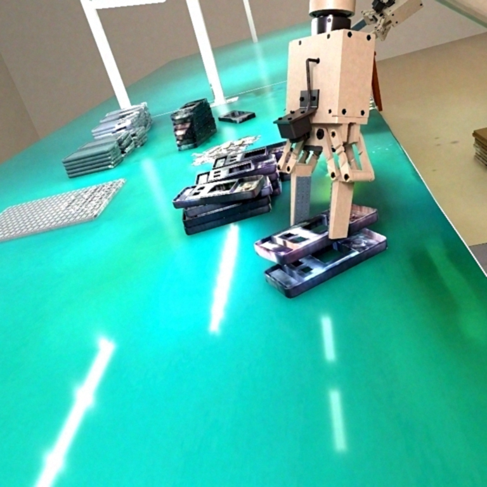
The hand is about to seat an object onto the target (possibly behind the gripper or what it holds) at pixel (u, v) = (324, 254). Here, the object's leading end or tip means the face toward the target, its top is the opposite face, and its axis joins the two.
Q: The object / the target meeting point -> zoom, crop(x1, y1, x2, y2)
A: crop(210, 120, 460, 370)
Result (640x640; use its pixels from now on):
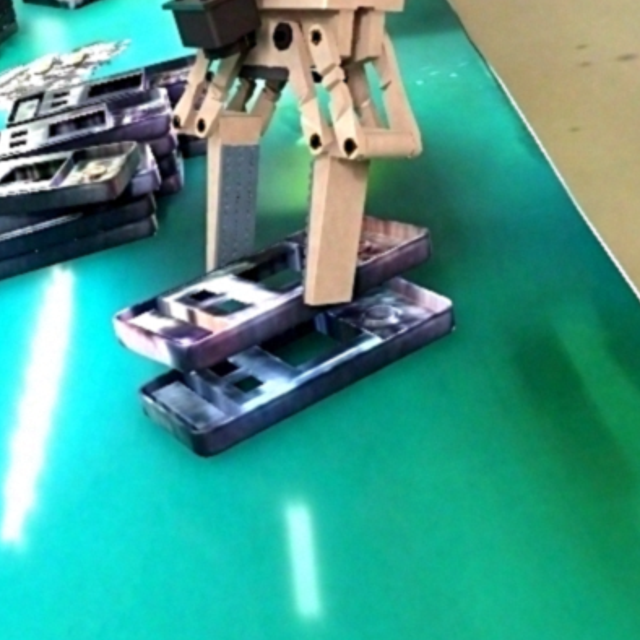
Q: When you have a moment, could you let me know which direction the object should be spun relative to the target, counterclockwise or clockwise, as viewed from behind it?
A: Clockwise
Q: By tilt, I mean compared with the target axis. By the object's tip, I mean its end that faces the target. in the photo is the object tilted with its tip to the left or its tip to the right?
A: left
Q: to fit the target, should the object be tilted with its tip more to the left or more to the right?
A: right
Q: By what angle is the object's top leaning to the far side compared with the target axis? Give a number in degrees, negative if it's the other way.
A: 4
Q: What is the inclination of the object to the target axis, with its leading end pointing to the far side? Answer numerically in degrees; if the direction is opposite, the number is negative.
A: -4
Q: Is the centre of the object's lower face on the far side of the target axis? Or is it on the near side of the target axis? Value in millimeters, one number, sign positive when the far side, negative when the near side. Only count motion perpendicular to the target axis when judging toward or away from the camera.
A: -1.4
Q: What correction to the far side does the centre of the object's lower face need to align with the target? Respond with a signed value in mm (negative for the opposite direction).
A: 1.4
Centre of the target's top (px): [293, 345]
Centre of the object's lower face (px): [277, 299]
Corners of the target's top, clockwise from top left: [130, 388], [376, 267], [460, 302], [196, 438]
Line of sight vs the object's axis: 68°
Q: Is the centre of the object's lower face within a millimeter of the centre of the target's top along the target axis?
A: No
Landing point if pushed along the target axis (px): [288, 348]
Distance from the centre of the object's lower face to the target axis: 2.7 mm
